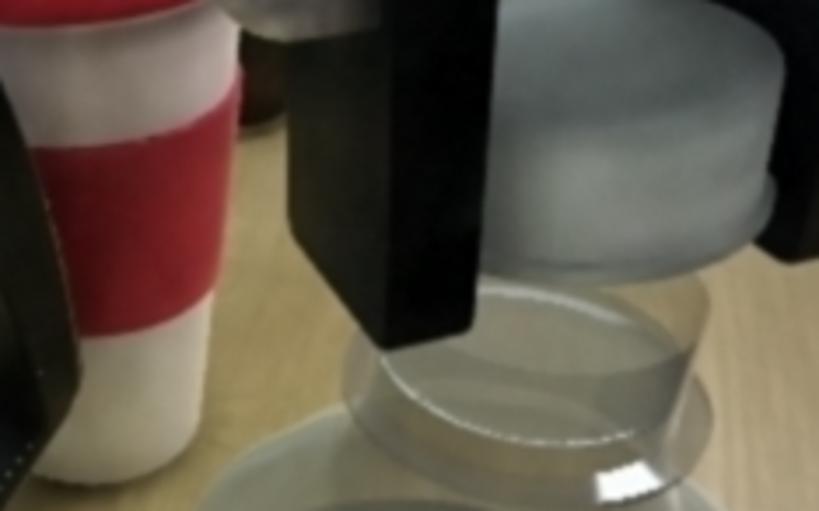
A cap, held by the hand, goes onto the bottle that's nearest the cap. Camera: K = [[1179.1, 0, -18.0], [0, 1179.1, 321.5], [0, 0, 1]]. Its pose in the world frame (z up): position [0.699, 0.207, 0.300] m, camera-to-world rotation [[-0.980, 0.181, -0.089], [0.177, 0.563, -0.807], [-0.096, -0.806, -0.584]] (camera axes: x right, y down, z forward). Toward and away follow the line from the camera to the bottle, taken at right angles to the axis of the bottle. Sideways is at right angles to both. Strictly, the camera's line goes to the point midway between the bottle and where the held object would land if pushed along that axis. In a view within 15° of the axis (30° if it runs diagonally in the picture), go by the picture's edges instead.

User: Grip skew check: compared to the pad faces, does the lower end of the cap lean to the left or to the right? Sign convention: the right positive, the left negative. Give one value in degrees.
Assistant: 0
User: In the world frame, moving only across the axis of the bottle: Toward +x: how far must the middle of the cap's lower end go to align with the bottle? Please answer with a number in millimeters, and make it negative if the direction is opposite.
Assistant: 1
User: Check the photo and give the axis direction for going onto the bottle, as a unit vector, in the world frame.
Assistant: [0.00, 0.00, -1.00]
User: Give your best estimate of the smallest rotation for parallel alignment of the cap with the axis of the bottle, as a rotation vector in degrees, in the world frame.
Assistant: [-2, -4, 0]
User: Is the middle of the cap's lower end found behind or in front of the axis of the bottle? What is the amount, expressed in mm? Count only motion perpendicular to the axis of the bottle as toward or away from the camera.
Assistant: Behind, 2 mm
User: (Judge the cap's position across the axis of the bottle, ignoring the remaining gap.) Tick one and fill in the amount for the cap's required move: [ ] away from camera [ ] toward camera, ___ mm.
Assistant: Toward camera, 2 mm
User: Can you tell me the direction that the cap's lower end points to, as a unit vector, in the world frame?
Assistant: [-0.07, 0.03, -1.00]
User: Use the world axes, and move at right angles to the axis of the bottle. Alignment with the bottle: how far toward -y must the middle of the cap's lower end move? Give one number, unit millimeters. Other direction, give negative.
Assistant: -2
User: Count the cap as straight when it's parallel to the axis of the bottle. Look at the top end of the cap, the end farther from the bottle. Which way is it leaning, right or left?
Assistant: Left
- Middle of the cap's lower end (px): (560, 187)
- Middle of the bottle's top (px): (526, 350)
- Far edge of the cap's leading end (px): (577, 107)
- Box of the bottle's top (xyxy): [376, 269, 689, 447]
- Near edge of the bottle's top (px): (506, 441)
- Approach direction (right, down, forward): [0.10, 0.81, 0.58]
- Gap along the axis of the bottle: 15 mm
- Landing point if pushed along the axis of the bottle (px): (528, 335)
